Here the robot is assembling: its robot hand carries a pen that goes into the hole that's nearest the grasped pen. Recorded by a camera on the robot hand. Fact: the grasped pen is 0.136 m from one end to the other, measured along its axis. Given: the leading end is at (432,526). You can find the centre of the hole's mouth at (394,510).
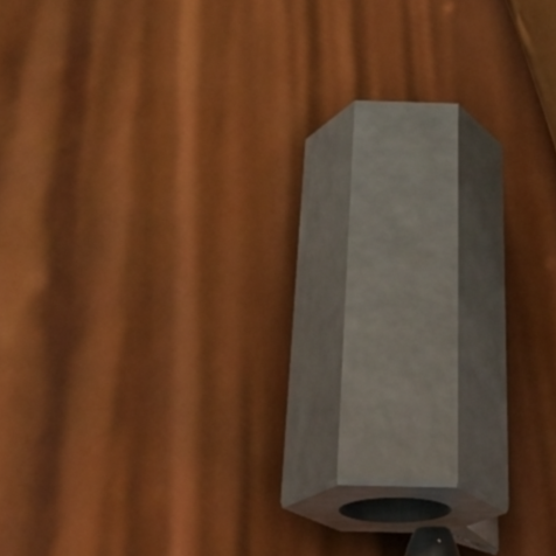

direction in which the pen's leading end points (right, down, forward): [0.01, -0.94, 0.35]
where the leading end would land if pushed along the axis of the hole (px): (432,514)

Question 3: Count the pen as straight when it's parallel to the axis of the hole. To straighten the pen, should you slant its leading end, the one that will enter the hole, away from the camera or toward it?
away

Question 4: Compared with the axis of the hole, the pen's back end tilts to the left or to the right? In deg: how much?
0.1° right

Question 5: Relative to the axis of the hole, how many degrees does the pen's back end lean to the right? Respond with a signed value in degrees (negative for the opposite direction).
0.1
